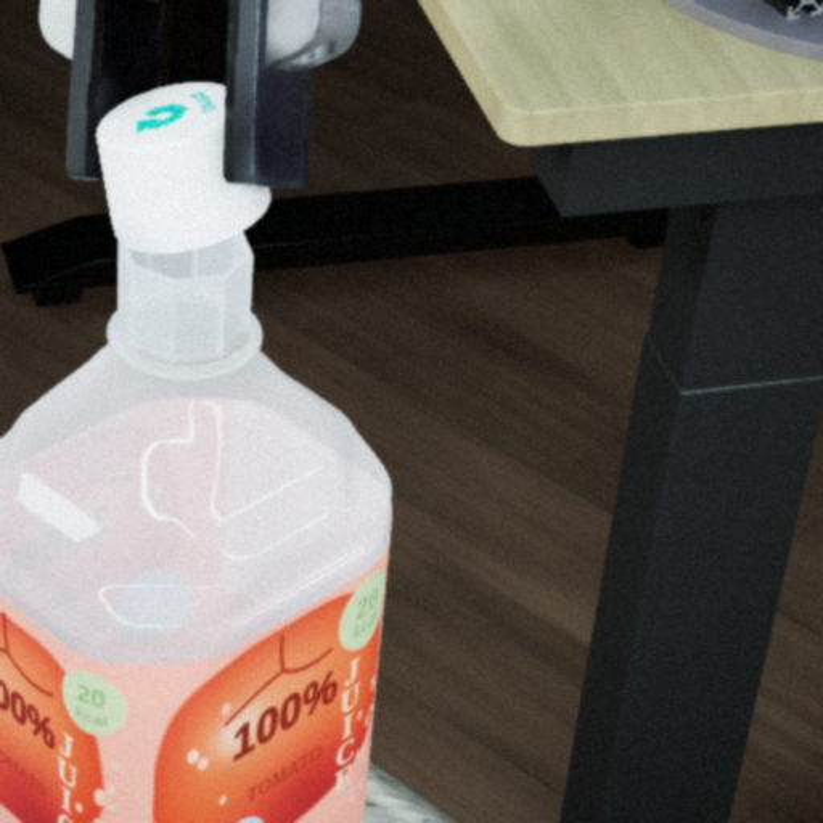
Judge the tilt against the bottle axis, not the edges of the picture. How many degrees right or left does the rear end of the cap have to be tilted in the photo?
16° right.

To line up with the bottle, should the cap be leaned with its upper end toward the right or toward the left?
Its upper end should be leaned toward the right.

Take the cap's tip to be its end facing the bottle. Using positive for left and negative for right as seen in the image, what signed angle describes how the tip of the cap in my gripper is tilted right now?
-16°

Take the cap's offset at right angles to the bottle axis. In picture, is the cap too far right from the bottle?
Yes

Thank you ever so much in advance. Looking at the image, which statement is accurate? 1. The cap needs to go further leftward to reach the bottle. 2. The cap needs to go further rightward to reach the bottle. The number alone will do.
1

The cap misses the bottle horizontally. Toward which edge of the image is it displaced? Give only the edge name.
right

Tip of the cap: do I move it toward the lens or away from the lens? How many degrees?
Away from the lens, 6°

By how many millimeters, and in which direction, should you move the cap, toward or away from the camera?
2.2 mm toward the camera

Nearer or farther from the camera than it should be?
farther

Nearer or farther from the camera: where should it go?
nearer
